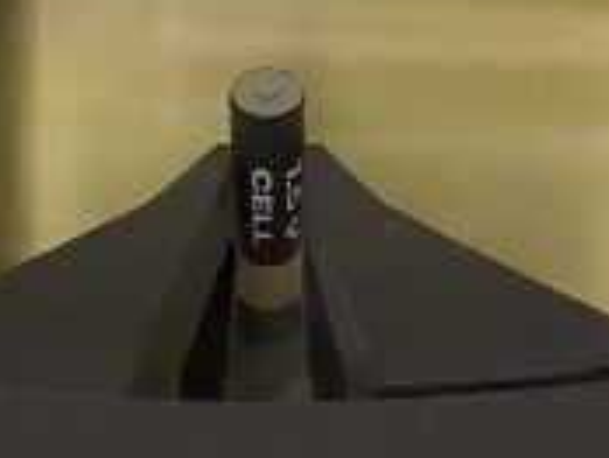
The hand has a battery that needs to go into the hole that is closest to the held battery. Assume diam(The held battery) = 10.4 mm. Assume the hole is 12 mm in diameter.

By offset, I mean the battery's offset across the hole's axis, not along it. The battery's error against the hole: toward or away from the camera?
Away

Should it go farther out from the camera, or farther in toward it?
Farther in toward the camera, 3.6 mm.

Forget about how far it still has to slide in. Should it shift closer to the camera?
Yes

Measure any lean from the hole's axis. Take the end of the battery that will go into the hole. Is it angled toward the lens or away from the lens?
Away from the lens

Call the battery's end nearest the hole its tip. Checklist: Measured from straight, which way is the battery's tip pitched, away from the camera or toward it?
The tip is pitched 4° away from the camera.
